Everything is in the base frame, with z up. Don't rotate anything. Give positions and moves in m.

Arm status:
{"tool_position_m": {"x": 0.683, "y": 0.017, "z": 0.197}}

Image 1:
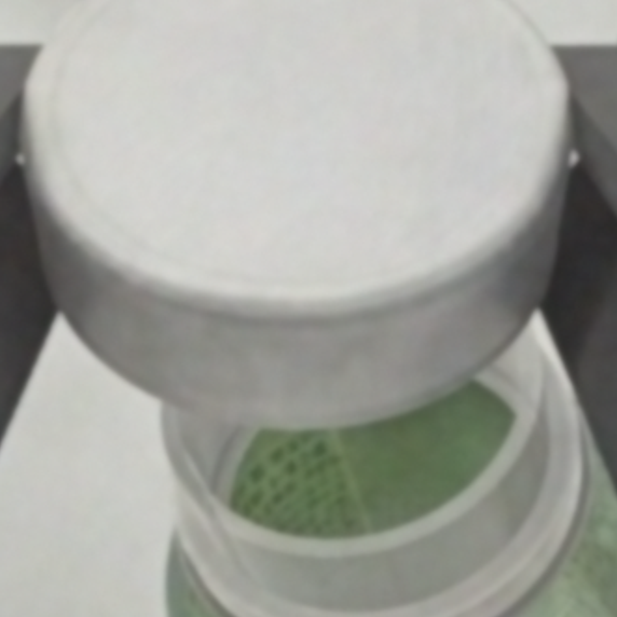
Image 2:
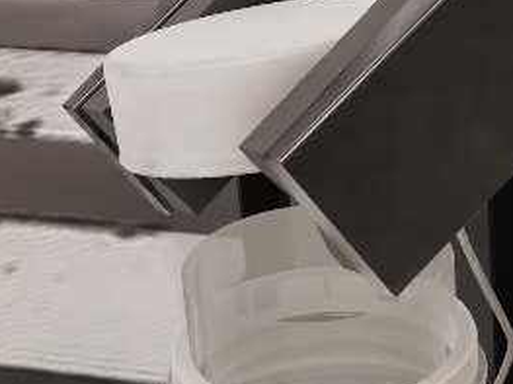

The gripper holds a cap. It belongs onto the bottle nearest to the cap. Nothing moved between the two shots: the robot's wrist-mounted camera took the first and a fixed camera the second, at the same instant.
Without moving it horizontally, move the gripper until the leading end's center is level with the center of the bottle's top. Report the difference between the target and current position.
{"x": 0.000, "y": 0.000, "z": -0.019}
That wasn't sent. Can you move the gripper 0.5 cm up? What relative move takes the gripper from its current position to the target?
{"x": 0.000, "y": 0.000, "z": 0.005}
